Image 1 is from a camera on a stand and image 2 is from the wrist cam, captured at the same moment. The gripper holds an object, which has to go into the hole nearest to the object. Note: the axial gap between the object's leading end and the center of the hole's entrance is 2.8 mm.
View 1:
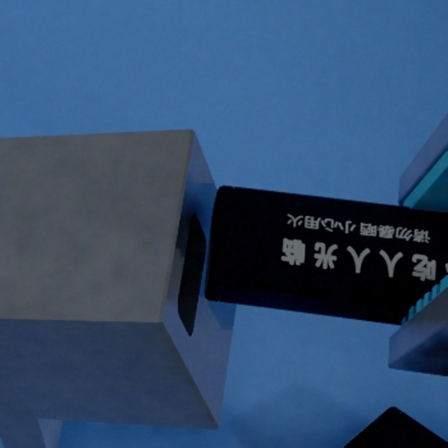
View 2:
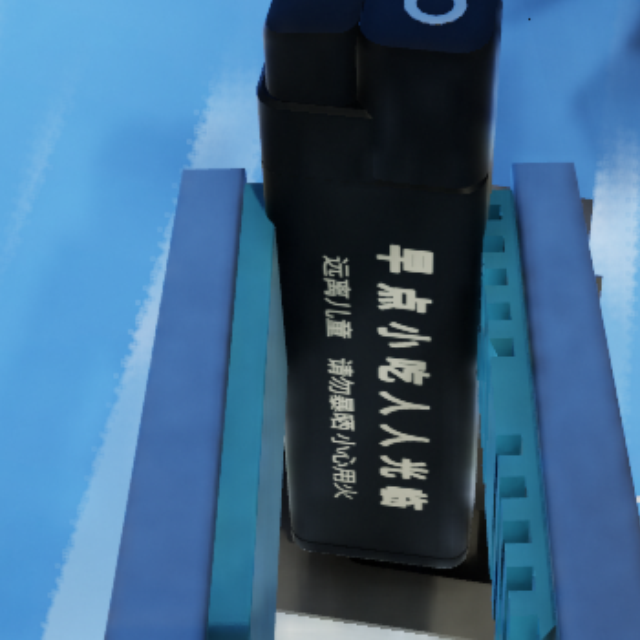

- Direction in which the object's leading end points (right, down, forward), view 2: [-0.01, 0.74, 0.67]
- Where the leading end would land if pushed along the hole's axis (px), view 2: (384, 526)
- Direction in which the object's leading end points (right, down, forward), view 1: [-0.98, -0.13, 0.14]
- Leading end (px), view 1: (210, 241)
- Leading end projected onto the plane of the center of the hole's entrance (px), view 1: (195, 242)
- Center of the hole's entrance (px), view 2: (437, 522)
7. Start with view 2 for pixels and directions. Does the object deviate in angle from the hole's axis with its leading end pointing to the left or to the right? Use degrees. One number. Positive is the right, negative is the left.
0
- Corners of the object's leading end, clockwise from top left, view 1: (219, 178), (209, 276), (202, 304), (212, 209)
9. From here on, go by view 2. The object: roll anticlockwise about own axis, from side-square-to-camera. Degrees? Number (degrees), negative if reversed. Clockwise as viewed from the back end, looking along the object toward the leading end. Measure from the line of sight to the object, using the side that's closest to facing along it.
-9
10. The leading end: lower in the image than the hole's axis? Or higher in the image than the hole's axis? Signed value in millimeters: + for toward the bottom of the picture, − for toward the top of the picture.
0.5
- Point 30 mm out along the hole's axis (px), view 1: (365, 275)
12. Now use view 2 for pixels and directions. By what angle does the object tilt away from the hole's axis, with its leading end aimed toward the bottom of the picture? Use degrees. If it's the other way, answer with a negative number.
19
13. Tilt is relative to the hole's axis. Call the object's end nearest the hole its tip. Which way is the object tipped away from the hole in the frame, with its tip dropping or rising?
dropping
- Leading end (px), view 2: (383, 521)
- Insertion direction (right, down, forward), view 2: [-0.01, 0.48, 0.88]
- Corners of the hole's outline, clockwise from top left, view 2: (355, 458), (533, 484), (521, 589), (338, 561)
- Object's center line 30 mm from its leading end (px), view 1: (381, 263)
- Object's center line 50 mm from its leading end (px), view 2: (380, 229)
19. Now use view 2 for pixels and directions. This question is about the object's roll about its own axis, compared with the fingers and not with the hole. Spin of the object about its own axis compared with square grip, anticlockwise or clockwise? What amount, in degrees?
Clockwise, 9 degrees
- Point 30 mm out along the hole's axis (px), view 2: (441, 455)
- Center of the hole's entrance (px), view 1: (192, 274)
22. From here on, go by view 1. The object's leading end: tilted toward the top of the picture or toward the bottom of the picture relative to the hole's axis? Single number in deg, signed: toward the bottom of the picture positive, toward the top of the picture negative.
-7
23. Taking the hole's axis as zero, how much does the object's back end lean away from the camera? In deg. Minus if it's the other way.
18
